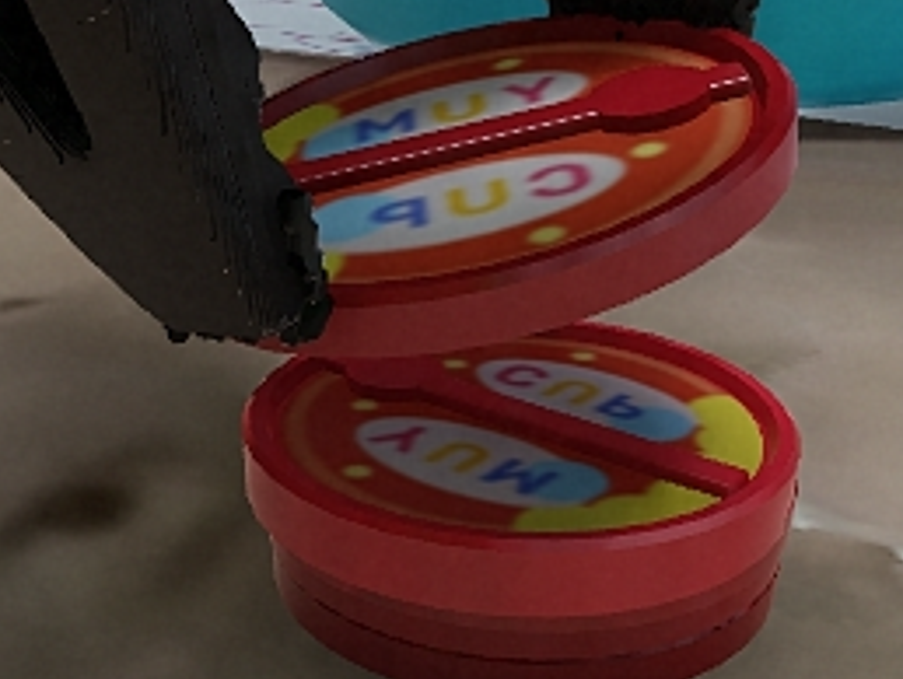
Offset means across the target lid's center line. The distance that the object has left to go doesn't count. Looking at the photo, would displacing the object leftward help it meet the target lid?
No
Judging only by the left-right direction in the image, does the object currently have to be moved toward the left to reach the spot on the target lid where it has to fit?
No
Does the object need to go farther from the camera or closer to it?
Farther from the camera, by 4 mm.
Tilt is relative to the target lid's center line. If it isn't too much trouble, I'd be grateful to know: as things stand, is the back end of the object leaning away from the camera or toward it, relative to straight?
Toward
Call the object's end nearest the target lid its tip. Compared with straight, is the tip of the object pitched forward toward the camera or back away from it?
The tip is pitched back away from the camera.
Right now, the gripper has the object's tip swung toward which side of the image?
Right
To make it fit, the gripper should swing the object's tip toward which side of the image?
Left
